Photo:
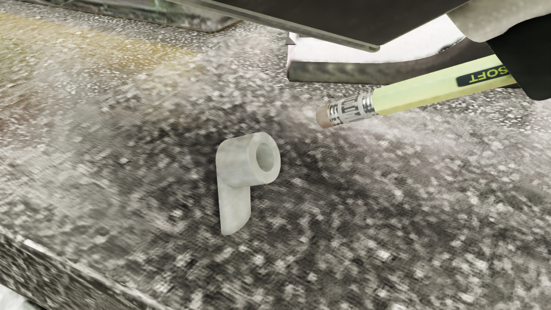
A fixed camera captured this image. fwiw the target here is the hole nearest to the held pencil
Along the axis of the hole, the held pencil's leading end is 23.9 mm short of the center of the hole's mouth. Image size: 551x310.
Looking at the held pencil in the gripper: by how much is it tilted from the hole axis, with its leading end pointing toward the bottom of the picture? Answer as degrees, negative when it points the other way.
1
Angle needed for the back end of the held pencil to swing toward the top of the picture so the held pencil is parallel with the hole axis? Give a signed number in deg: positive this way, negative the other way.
-1
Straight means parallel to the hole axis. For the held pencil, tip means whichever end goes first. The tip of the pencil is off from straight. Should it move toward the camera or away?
toward
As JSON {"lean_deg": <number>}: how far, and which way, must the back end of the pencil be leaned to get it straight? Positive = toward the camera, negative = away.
{"lean_deg": -5}
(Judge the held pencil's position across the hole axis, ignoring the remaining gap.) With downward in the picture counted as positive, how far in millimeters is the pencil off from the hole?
-9 mm
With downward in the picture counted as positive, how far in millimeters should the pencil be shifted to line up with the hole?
+9 mm
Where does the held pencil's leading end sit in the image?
(321, 117)
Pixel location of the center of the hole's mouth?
(265, 157)
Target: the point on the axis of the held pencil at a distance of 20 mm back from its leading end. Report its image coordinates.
(380, 102)
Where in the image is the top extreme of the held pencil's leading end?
(319, 106)
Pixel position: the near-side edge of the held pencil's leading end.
(315, 118)
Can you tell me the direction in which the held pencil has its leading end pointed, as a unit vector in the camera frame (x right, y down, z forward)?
[-0.74, 0.16, 0.65]
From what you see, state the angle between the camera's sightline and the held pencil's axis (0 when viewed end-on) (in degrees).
56
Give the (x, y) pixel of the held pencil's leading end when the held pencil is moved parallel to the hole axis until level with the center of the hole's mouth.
(260, 131)
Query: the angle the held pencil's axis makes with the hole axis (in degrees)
5
